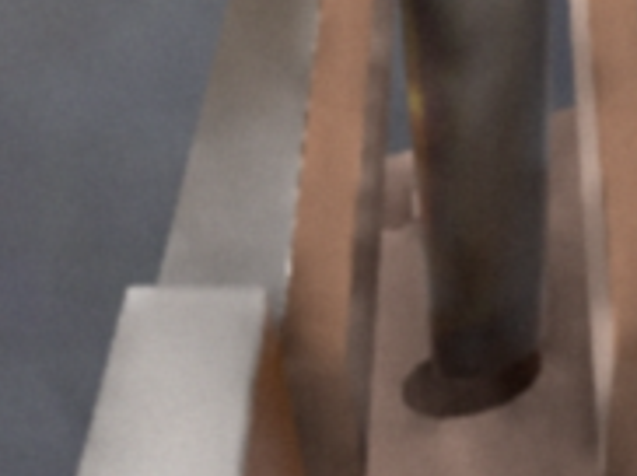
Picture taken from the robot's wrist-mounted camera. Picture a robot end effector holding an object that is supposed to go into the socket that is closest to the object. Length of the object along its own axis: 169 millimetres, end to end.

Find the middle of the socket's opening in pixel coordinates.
[472, 377]
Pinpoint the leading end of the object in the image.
[488, 354]
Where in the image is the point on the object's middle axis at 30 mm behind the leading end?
[484, 98]
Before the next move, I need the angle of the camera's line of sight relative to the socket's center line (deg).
47.7°
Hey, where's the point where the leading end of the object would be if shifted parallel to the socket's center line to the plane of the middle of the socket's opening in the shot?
[490, 380]
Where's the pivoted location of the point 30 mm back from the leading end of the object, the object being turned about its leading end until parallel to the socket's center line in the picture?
[472, 55]
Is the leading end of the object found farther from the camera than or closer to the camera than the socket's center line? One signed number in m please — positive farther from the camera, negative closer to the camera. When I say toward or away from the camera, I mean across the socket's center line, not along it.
-0.0005
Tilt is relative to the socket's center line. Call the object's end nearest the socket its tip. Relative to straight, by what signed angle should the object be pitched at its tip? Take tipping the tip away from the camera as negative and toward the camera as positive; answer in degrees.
+10.8°
